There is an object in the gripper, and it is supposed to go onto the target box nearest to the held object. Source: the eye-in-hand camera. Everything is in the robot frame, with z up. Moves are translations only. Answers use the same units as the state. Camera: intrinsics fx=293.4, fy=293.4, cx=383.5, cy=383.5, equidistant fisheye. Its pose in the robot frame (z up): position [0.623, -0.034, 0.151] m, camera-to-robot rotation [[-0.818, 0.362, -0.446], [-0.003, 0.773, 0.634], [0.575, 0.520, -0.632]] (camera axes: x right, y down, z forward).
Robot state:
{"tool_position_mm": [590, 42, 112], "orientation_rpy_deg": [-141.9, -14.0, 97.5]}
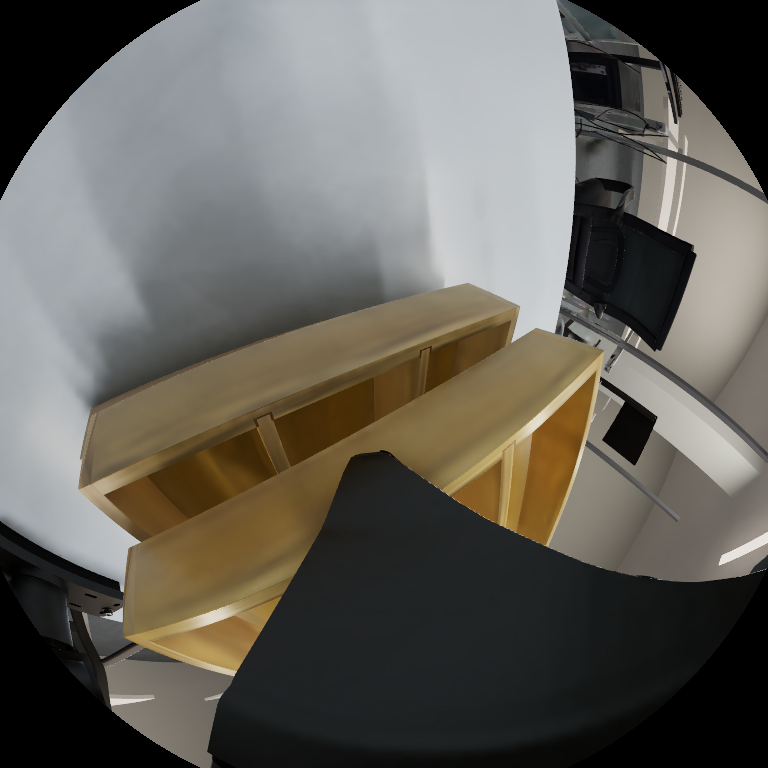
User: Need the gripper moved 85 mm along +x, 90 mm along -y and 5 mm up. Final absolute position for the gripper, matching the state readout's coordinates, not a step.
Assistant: [675, -48, 117]
